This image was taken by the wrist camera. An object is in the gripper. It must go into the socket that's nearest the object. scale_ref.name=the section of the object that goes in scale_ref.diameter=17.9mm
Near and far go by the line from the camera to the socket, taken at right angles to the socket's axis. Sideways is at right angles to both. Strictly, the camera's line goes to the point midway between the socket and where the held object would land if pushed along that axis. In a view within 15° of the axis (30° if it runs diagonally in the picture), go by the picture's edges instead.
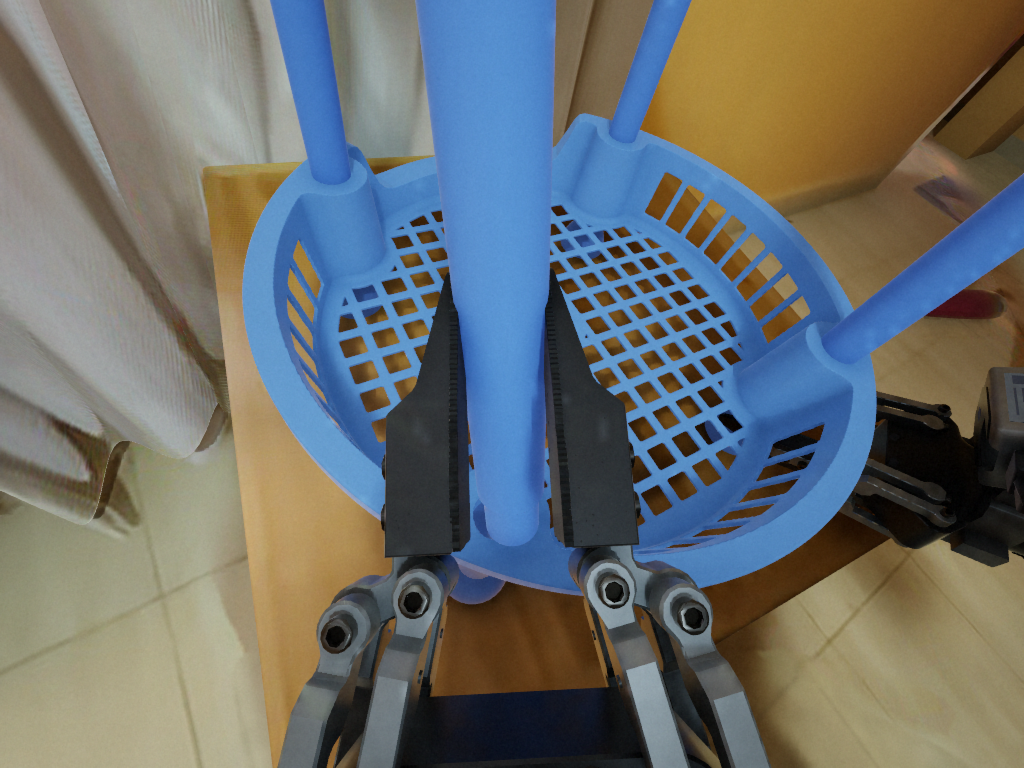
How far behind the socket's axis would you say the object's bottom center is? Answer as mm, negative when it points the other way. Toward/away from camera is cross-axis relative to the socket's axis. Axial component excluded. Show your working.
Bottom at (512, 524), socket at (498, 514)
Gap along the axis ≈ 8.6 mm
Pushed straight in, it lands at (508, 530)
Its miss has a component of 8.4 px toward the viewer
Scale that way ≈ 2.74 px/mm
Offset = 8.4 / 2.74 = 3.1 mm
Answer: -3.1
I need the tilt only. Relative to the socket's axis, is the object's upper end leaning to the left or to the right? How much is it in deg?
19° left
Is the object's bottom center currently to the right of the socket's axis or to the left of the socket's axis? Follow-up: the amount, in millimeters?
5.9 mm right
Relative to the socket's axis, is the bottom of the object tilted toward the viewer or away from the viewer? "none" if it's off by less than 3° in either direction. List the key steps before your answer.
Bottom at (512, 524)
50 mm back along its center line: (507, 416)
If it were straight, that would be at (545, 472)
The difference has a component of 34.9 px away from the viewer
At about 3.45 px/mm, that's 34.9 / 3.45 = 10.1 mm
Its upper end leans asin(10.1 / 50) = 12° that way, so its bottom points toward the viewer
Answer: toward
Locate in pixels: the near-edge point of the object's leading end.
(498, 545)
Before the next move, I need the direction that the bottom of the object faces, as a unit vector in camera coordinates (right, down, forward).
[0.03, 0.79, 0.62]
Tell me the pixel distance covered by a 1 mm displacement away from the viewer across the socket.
2.7
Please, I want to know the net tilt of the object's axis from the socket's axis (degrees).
22
